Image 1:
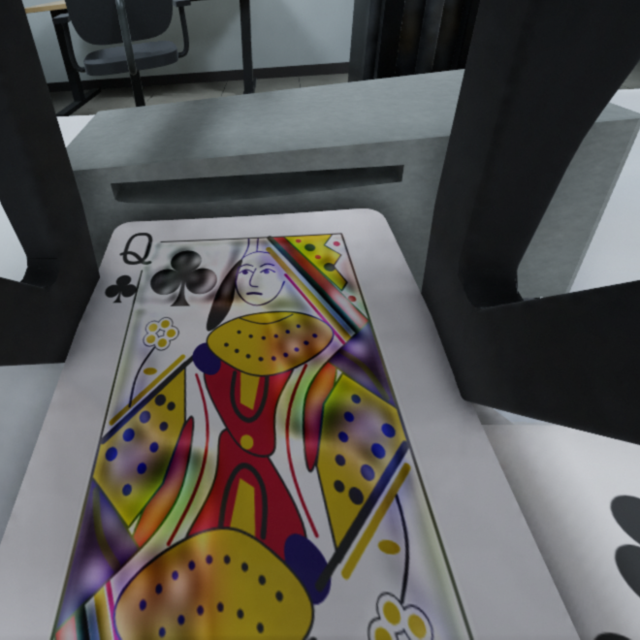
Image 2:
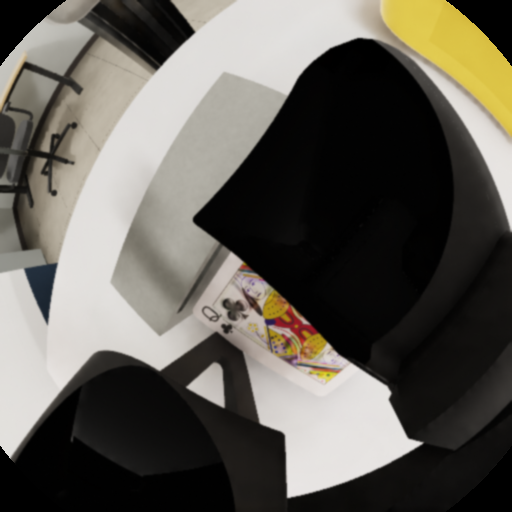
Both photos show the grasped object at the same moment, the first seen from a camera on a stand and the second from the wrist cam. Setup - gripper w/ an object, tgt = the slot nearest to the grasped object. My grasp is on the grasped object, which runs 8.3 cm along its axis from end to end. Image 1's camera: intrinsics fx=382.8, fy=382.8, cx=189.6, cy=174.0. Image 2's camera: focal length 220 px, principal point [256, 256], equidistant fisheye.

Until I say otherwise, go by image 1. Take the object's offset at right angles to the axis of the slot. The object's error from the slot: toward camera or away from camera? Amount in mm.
Away from camera, 4.8 mm.
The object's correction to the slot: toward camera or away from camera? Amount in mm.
Toward camera, 4.8 mm.
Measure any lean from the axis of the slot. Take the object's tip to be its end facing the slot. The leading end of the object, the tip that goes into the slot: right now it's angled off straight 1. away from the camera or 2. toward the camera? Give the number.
2
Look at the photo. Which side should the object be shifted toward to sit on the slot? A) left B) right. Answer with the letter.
B
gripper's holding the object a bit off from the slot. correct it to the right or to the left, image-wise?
to the right
